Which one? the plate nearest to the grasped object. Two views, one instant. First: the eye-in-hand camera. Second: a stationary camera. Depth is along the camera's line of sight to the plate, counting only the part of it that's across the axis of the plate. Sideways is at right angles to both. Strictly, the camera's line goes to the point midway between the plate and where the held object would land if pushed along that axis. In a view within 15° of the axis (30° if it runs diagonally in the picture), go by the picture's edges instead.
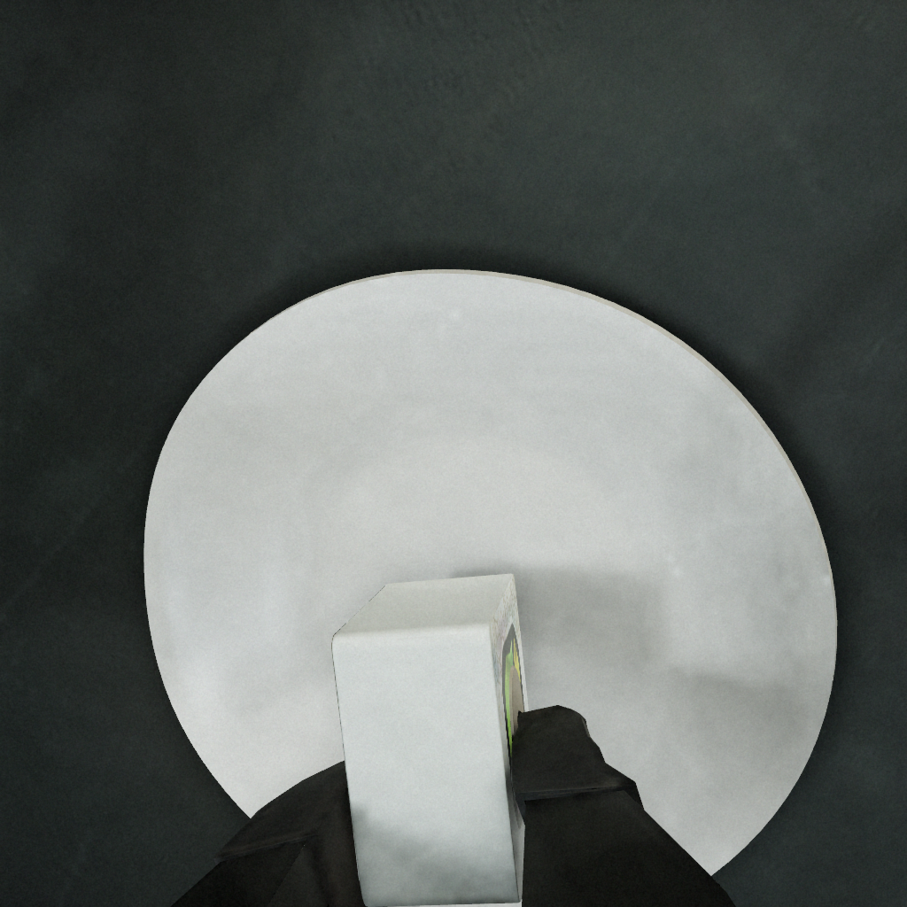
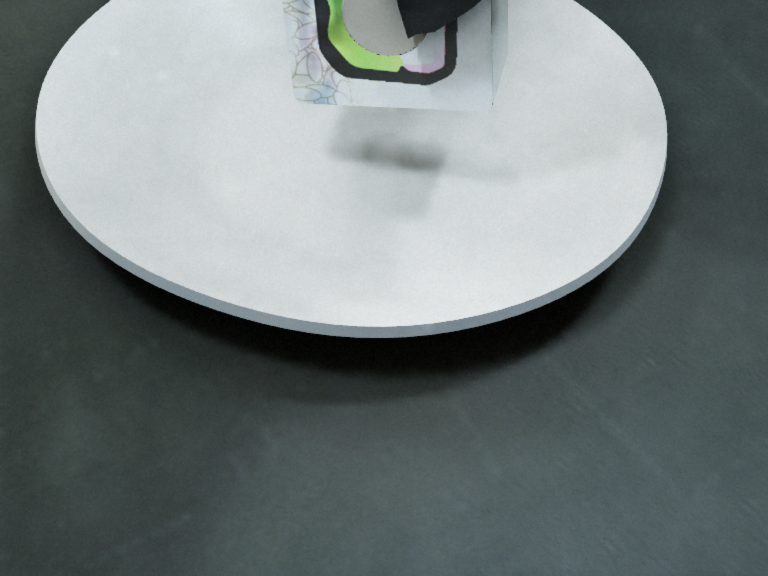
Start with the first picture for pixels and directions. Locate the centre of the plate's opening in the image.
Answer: (457, 626)
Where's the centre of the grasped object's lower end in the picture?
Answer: (463, 686)
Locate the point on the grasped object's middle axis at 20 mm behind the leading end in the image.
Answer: (444, 727)
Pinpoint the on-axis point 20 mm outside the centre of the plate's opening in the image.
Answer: (425, 679)
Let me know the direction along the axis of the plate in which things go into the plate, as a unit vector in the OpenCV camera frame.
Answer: [0.24, -0.24, 0.94]
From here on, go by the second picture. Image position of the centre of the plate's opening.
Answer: (357, 98)
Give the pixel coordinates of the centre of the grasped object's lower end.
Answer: (403, 80)
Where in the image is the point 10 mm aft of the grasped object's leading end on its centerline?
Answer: (400, 32)
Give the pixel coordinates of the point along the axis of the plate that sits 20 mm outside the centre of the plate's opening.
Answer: (362, 10)
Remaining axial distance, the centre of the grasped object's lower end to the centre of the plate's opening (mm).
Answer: 5.3 mm
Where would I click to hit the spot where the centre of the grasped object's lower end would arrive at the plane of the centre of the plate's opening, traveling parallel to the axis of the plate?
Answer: (401, 103)
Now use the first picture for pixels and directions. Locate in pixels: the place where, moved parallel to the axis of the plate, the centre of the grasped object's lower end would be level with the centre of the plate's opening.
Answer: (470, 672)
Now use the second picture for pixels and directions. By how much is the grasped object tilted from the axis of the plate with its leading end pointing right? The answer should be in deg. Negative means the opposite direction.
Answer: 8
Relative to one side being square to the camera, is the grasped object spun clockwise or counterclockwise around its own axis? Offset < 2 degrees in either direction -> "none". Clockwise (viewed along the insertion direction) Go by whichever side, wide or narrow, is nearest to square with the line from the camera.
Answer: clockwise
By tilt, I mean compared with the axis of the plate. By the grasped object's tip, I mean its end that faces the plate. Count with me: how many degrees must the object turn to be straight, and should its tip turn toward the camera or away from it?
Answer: 8 degrees, away from the camera.
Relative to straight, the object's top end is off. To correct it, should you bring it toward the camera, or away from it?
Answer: toward
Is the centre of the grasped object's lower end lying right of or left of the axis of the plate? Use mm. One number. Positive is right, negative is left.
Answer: 8.7
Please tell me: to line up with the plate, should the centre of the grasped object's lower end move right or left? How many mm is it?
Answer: 8.7 mm left
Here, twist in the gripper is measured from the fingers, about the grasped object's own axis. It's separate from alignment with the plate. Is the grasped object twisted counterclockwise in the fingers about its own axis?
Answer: no
